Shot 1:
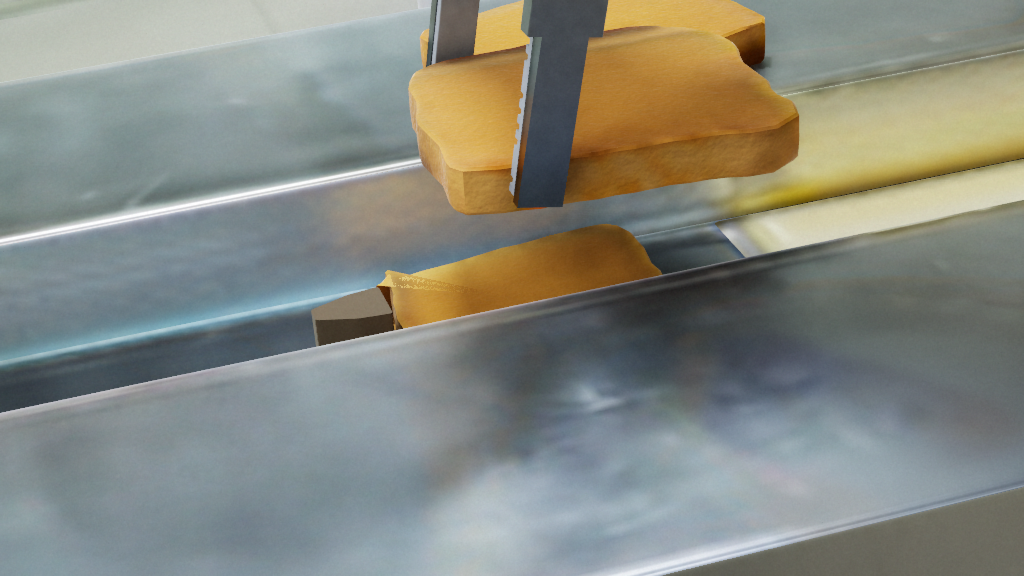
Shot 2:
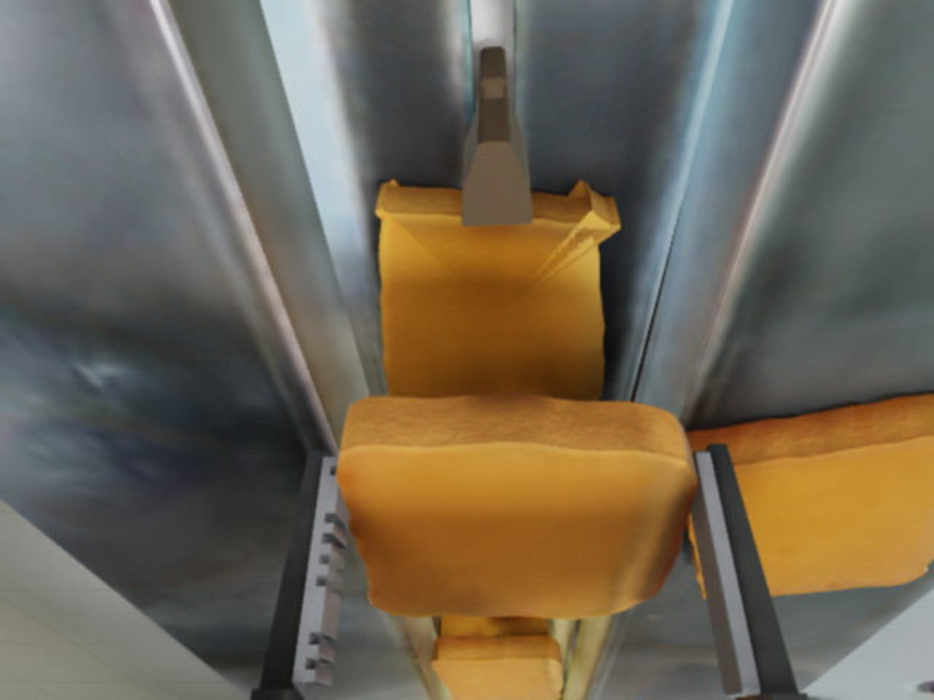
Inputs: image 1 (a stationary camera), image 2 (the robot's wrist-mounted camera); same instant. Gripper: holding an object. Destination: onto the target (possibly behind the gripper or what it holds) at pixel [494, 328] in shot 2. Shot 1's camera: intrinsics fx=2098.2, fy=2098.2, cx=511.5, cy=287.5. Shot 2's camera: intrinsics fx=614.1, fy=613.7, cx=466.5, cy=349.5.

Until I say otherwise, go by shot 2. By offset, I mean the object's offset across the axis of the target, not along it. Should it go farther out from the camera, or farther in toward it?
Farther in toward the camera, 22 mm.
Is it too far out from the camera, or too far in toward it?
Too far out from the camera, 22 mm.
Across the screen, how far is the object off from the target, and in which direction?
4 mm to the right
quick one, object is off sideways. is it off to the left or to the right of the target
to the right
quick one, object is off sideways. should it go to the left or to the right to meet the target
to the left
